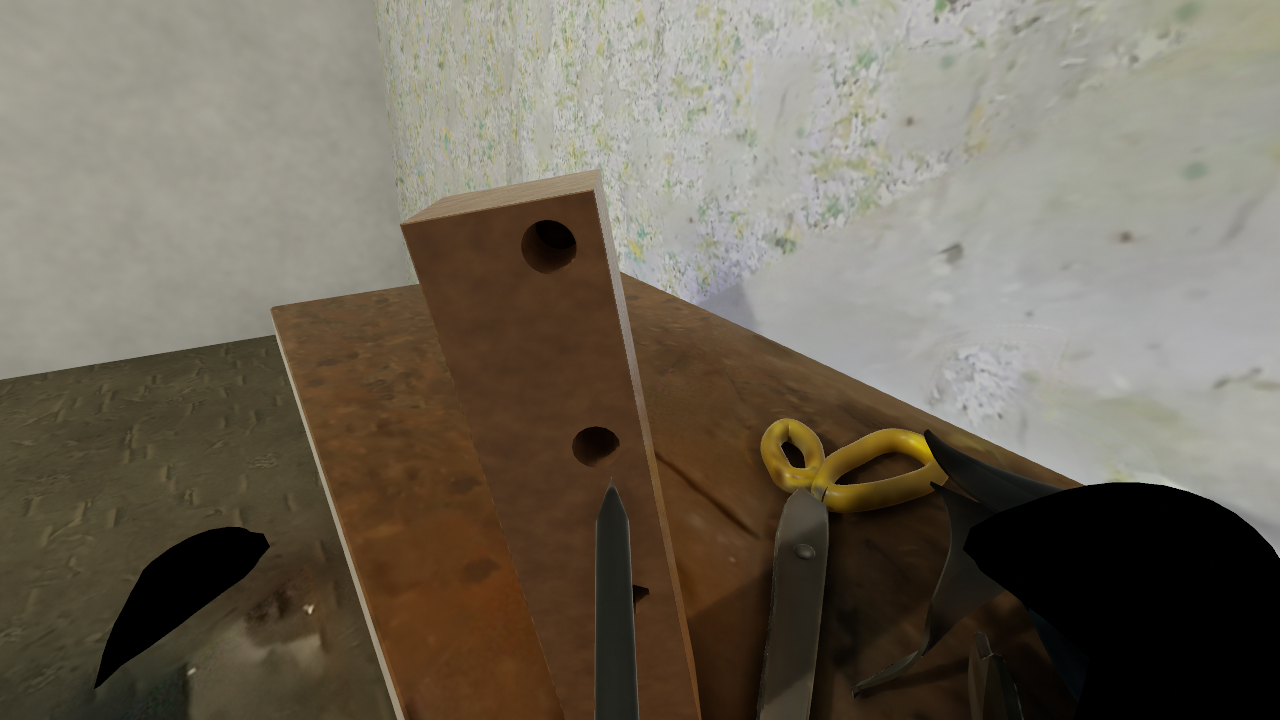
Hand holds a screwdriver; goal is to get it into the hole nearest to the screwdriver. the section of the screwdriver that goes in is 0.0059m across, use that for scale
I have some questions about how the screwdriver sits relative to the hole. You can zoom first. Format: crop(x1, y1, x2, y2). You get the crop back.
crop(470, 370, 690, 590)
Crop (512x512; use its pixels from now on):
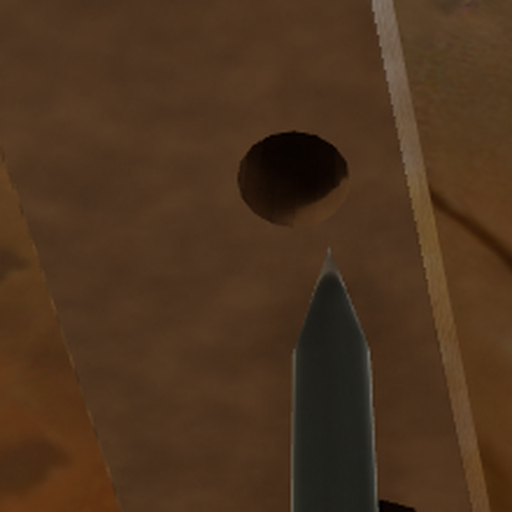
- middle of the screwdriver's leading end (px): (328,246)
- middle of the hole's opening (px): (293,180)
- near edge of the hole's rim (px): (296,130)
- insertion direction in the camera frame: [-0.02, -0.41, 0.91]
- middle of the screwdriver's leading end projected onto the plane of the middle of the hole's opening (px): (331,165)
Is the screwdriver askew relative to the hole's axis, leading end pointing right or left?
left
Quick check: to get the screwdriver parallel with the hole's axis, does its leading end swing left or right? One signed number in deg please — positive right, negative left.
3
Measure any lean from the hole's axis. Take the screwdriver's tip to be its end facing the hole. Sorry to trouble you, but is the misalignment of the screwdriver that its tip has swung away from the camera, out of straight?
No
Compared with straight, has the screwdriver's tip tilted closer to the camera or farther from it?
Closer to the camera.
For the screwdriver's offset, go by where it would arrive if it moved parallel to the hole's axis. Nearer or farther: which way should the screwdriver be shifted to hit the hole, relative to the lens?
Farther
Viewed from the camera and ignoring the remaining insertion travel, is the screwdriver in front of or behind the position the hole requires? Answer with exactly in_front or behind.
in_front
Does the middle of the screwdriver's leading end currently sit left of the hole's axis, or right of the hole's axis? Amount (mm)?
3.5 mm right
